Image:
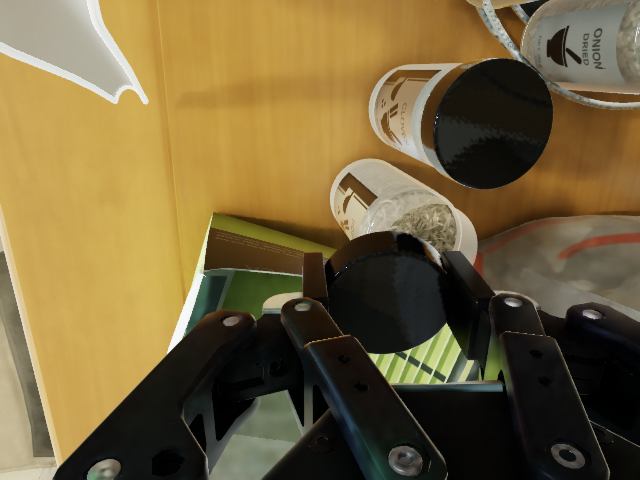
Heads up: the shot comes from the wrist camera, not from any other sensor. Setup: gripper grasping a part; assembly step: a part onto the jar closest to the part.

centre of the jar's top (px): (414, 240)
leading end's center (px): (382, 284)
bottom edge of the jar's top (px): (411, 287)
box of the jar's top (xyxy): [365, 191, 462, 286]
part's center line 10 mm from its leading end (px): (386, 302)
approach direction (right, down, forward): [-0.18, -0.34, 0.92]
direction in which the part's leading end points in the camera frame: [-0.02, -0.54, 0.84]
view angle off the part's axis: 39.1°
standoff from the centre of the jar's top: 24 mm
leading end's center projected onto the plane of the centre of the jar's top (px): (364, 259)

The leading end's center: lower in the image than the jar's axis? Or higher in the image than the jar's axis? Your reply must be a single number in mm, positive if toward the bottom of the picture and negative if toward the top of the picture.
6

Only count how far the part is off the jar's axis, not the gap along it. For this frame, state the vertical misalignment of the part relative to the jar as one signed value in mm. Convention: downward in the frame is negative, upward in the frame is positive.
-6 mm

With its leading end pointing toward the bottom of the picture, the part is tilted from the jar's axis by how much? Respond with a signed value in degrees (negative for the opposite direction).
-12.7

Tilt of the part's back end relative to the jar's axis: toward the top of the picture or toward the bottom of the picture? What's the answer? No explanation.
down

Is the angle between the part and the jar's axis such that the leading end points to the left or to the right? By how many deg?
right, 8.8°

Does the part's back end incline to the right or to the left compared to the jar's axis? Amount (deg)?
left, 8.8°
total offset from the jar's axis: 22 mm
